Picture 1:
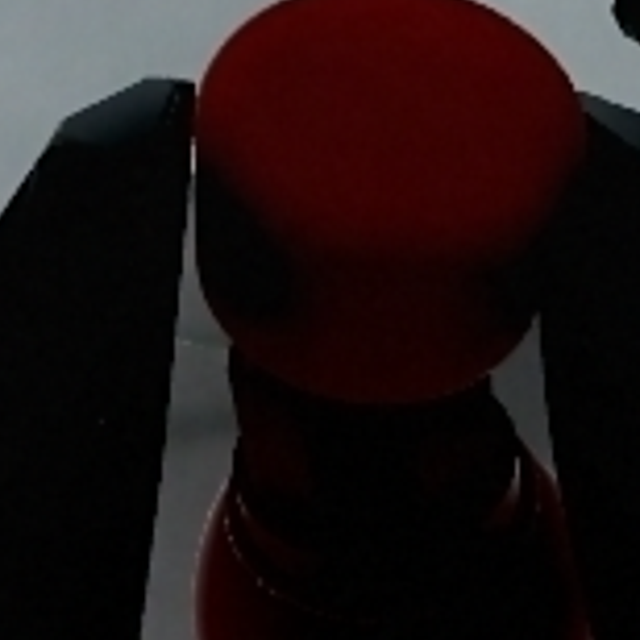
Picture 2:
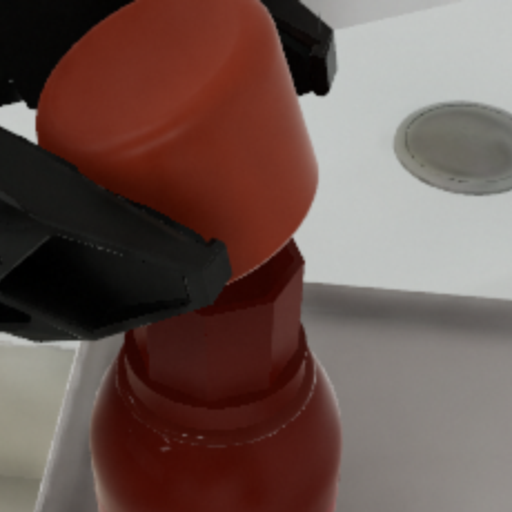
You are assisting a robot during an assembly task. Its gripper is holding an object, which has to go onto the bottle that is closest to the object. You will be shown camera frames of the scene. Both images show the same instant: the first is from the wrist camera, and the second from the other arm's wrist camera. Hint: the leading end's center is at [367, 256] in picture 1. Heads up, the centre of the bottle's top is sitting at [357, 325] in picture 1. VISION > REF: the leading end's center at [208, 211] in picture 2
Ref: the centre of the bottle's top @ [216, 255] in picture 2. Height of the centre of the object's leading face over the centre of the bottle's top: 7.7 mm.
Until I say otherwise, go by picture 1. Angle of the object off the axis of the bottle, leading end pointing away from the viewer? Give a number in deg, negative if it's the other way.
+19
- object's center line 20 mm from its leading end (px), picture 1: [393, 97]
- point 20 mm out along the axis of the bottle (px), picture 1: [331, 138]
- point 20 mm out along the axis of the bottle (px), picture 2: [214, 109]
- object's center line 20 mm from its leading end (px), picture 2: [143, 63]
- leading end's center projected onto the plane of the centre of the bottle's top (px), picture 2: [209, 262]
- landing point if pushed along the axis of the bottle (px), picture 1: [376, 324]
